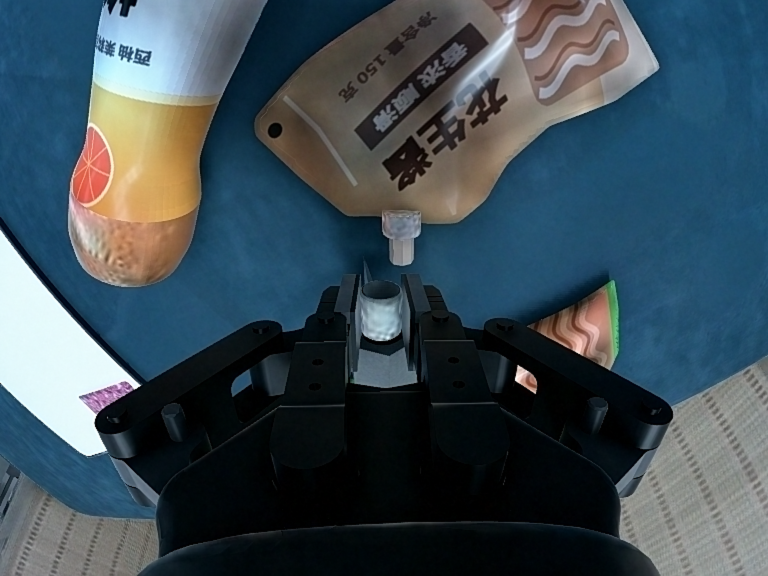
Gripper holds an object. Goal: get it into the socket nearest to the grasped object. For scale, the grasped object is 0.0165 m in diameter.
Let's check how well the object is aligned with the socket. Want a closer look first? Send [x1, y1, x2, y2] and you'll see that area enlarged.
[310, 260, 450, 400]
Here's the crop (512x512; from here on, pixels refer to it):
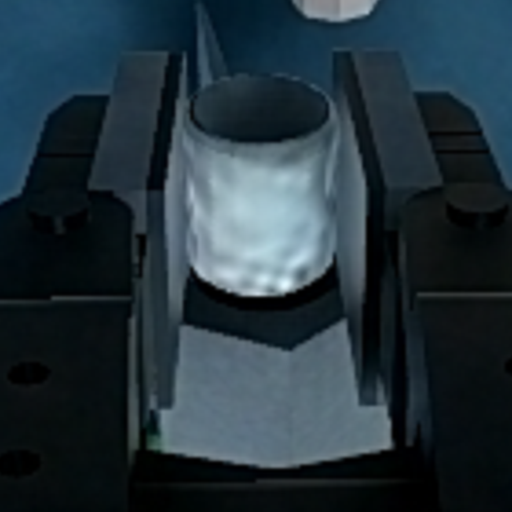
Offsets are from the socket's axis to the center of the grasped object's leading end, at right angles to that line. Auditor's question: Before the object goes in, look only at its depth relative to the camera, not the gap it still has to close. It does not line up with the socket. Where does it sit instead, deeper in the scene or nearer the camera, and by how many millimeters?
Nearer the camera, 6 mm
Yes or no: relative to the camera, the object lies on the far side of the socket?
No
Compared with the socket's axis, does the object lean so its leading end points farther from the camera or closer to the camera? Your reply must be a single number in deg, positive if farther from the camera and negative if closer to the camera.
-2.9
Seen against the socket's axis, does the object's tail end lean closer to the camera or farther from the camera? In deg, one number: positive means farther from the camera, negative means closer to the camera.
2.9
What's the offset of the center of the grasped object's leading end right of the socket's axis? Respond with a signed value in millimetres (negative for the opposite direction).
-1
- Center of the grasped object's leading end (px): [260, 256]
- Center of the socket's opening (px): [265, 256]
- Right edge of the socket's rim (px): [347, 254]
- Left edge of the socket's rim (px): [183, 258]
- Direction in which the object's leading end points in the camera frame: [0.00, 0.85, 0.52]
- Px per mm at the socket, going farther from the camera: 5.6
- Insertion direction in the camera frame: [0.01, 0.82, 0.57]
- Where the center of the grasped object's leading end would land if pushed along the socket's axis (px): [261, 290]
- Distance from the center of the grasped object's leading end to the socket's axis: 6 mm
